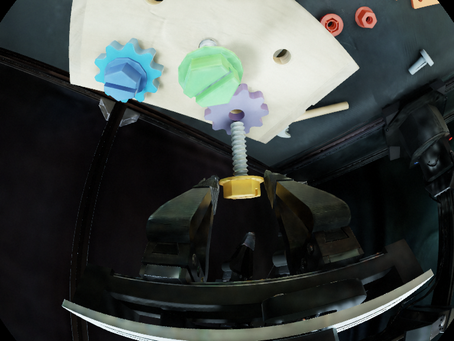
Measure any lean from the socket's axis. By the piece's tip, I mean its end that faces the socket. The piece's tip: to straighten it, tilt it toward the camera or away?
Away, by 14.3°.
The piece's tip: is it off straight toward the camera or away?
Toward, by 14.3°.
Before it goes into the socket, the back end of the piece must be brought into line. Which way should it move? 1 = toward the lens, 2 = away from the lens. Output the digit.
1
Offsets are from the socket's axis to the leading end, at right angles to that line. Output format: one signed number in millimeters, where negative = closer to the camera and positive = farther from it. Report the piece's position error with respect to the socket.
4.4
